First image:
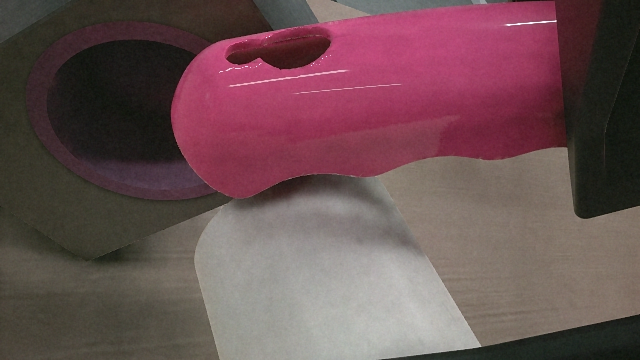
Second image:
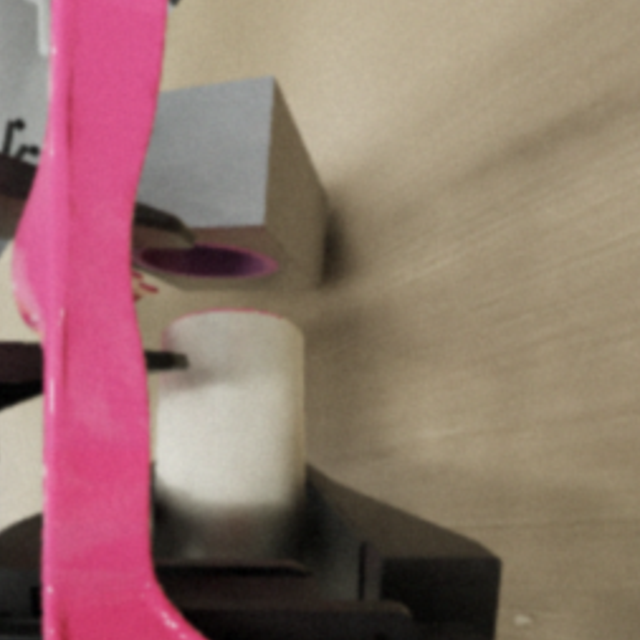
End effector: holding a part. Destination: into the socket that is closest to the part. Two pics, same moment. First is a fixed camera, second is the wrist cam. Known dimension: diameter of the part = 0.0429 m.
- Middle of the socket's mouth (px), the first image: [152, 124]
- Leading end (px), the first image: [294, 234]
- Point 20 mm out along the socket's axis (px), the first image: [139, 187]
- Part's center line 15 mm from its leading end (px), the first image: [319, 292]
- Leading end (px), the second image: [231, 336]
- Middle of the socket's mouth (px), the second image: [202, 262]
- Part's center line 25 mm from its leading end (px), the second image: [230, 415]
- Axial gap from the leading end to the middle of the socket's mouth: 28.4 mm
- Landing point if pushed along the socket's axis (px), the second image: [238, 241]
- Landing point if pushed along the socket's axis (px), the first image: [290, 141]

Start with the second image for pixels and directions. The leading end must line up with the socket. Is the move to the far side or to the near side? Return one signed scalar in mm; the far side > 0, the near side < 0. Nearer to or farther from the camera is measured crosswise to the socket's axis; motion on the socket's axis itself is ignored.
31.0

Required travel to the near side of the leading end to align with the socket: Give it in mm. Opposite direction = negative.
-31.0

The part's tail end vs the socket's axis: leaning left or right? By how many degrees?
2° right

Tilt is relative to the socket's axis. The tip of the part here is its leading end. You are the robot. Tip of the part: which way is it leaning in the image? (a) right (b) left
b

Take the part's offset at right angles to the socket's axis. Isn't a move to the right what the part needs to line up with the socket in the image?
No

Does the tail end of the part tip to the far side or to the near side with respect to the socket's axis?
Near side

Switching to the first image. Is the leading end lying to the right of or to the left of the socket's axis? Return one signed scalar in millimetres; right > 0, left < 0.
32.9
